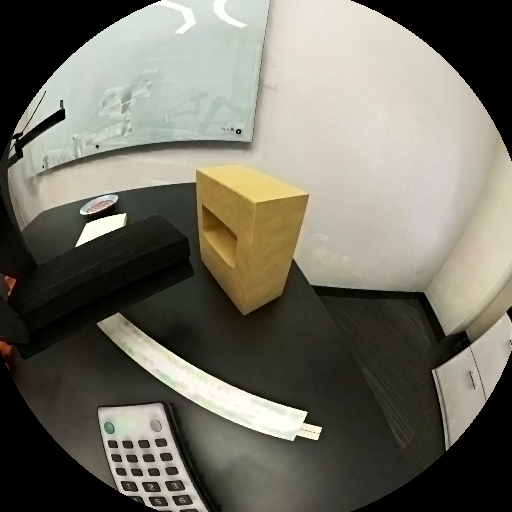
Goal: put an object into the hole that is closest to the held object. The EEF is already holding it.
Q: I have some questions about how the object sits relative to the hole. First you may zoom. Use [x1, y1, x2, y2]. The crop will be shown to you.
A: [30, 50, 340, 360]
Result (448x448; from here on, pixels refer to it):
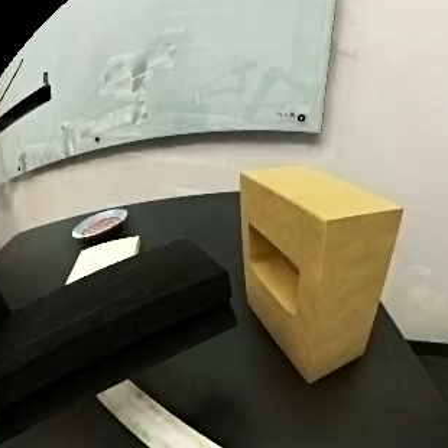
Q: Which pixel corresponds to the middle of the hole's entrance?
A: (270, 267)
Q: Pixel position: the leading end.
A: (210, 278)
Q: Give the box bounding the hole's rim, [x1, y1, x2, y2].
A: [248, 221, 299, 322]
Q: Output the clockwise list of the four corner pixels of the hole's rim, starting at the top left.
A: (248, 221), (299, 267), (296, 322), (250, 268)
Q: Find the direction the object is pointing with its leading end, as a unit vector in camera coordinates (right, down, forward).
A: [0.72, -0.36, 0.59]
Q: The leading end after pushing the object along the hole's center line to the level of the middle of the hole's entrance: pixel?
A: (274, 259)
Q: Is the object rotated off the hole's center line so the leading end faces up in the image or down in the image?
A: Up
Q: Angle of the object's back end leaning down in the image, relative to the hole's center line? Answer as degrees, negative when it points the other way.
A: 3
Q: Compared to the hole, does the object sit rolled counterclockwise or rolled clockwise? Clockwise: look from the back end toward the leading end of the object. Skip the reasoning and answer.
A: Counterclockwise
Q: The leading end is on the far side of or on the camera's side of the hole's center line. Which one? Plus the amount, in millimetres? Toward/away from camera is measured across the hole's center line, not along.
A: Camera's side, 8.5 mm
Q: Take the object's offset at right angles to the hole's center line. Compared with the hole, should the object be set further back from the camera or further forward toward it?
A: Further back
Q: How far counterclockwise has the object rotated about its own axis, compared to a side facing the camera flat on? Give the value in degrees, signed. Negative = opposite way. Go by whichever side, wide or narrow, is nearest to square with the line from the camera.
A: -28
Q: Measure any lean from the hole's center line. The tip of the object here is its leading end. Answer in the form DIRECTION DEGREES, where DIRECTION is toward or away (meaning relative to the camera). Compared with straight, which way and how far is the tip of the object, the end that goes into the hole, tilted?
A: away 6
